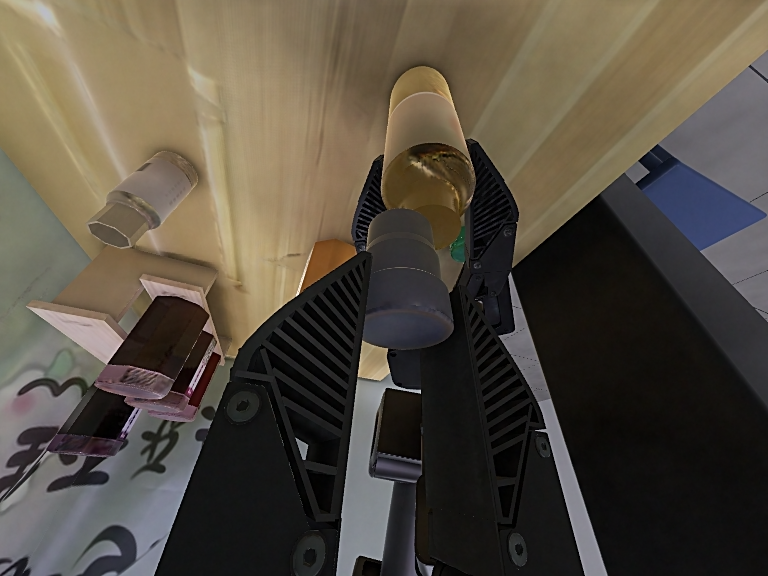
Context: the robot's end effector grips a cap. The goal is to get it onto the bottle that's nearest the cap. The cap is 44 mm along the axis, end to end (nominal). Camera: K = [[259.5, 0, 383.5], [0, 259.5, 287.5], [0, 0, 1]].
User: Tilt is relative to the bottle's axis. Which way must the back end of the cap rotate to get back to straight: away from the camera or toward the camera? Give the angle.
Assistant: Toward the camera, 4°

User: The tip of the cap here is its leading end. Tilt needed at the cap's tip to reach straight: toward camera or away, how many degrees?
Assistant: Away, 4°
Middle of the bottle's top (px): (430, 229)
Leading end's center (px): (400, 233)
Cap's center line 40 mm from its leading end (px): (399, 320)
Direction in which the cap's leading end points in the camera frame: [0.04, -0.83, 0.55]
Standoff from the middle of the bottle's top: 3 mm
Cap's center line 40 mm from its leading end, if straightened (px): (397, 316)
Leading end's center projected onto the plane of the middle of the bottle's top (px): (400, 229)
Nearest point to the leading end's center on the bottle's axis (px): (430, 234)
